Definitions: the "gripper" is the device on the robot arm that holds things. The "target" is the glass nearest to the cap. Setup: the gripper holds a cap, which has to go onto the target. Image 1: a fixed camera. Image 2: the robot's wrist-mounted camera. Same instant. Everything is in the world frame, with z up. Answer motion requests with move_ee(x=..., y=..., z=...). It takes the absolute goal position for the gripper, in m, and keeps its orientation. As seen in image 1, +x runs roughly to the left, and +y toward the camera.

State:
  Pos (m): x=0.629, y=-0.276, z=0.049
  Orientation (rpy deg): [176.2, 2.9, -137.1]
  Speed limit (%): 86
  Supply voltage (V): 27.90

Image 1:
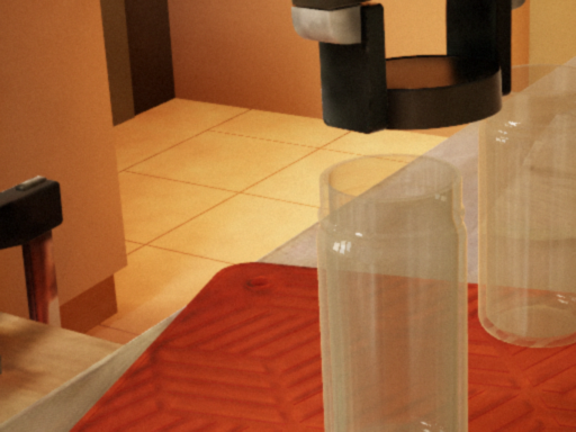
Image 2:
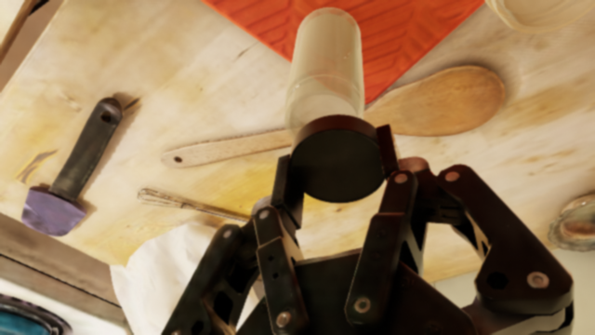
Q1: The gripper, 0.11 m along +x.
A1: move_ee(x=0.739, y=-0.276, z=0.049)
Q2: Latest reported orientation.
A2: [176.2, 2.9, -137.1]
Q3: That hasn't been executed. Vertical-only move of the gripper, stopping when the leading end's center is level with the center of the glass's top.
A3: move_ee(x=0.629, y=-0.276, z=0.028)
